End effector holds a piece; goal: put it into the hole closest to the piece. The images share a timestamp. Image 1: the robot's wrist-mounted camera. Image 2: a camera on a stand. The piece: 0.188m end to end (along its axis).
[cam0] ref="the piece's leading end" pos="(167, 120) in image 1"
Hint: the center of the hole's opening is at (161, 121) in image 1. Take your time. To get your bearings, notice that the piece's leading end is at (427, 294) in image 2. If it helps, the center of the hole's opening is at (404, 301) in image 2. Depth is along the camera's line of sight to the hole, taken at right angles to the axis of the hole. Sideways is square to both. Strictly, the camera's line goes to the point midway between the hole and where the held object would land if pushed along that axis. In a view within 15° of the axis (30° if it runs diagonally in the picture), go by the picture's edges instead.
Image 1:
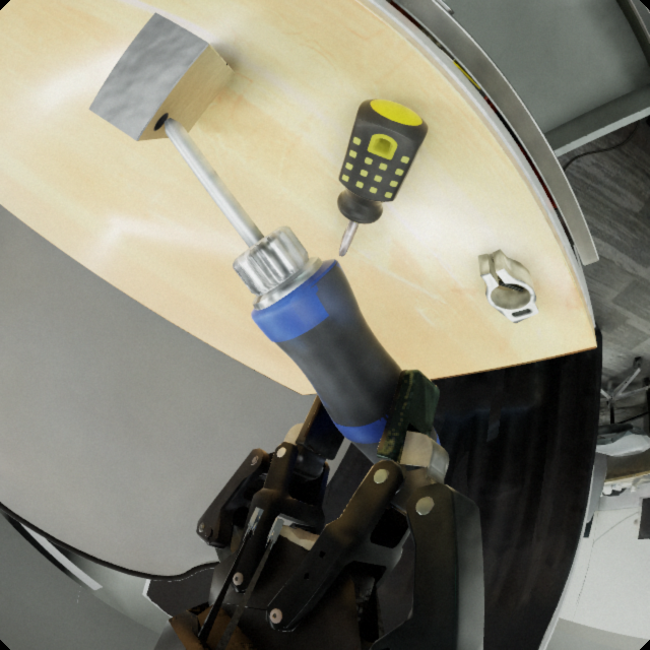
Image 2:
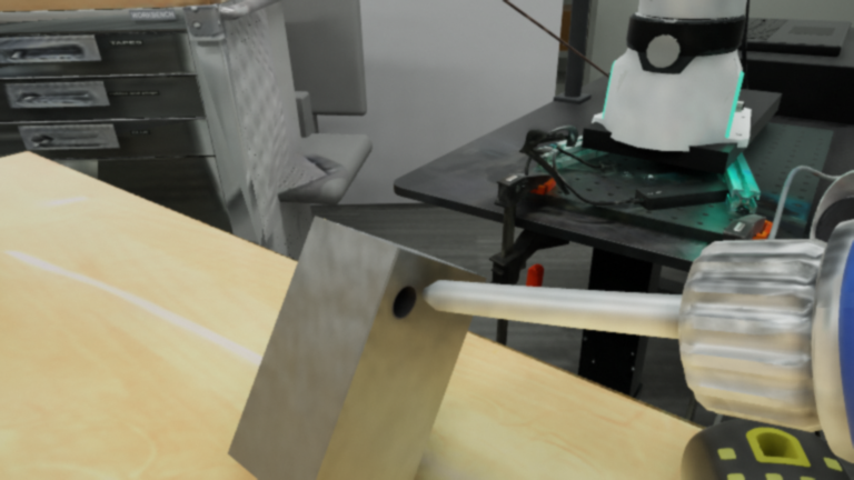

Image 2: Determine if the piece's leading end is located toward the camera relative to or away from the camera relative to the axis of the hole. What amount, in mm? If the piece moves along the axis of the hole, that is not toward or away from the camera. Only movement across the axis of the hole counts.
2.0 mm away
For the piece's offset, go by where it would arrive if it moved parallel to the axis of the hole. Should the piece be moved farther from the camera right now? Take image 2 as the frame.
No
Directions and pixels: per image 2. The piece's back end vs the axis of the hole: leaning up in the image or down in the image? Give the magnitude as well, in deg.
11° up
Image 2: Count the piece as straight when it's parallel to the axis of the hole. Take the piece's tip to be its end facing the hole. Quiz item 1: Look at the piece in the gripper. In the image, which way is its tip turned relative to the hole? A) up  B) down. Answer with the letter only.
B
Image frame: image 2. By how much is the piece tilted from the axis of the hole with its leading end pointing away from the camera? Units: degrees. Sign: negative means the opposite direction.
17
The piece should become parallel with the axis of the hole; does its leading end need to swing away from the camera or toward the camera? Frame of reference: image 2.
Toward
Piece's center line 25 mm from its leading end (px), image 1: (202, 171)
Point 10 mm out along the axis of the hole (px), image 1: (180, 135)
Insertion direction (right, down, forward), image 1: [-0.73, -0.51, -0.45]
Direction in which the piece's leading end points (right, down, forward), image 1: [-0.54, -0.77, -0.33]
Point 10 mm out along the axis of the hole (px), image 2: (441, 318)
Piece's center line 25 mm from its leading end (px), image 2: (519, 303)
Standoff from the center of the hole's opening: 3.2 mm
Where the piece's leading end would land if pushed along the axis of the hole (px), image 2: (416, 289)
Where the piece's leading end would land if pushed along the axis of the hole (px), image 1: (161, 116)
